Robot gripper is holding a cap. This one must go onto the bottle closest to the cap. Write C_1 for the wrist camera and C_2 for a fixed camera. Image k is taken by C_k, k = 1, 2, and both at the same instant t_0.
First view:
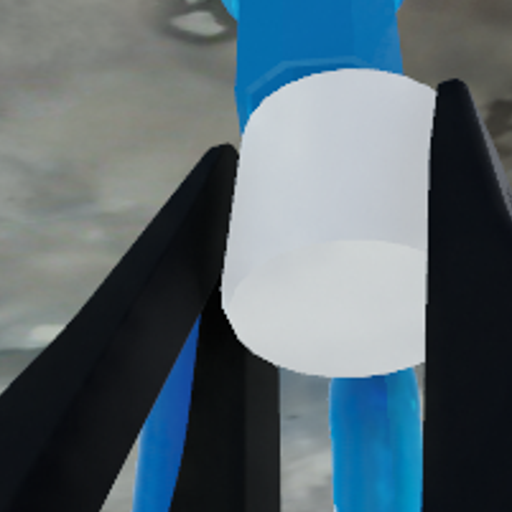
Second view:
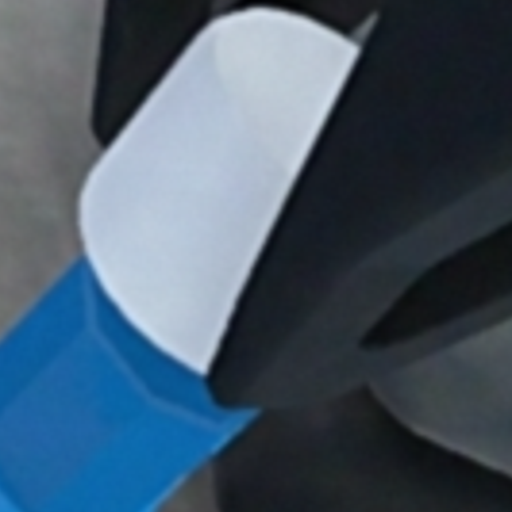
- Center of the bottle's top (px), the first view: [321, 110]
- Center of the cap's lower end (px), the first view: [354, 147]
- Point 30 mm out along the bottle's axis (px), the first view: [331, 322]
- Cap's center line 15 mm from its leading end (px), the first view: [353, 244]
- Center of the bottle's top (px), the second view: [174, 331]
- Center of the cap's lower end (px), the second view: [206, 260]
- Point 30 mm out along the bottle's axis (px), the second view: [364, 147]
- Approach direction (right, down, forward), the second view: [-0.61, 0.68, 0.41]
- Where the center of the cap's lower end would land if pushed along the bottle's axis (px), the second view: [166, 299]
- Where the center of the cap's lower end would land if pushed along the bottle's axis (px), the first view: [351, 105]

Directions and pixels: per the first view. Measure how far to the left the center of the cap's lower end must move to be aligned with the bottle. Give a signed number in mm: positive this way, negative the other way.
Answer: 4.3

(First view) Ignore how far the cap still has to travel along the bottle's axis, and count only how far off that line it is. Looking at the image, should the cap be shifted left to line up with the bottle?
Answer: Yes

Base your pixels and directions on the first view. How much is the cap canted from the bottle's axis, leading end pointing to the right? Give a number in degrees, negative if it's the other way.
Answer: 4.2

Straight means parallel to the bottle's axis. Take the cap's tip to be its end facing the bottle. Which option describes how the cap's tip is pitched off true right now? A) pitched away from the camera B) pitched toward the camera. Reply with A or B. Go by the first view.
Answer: A

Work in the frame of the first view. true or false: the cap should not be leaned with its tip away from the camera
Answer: true

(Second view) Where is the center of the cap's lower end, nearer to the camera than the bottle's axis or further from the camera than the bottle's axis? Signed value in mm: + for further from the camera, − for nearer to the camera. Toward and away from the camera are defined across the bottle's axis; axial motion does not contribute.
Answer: 3.1

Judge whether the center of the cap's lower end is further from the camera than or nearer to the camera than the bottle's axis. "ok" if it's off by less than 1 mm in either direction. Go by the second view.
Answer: Further
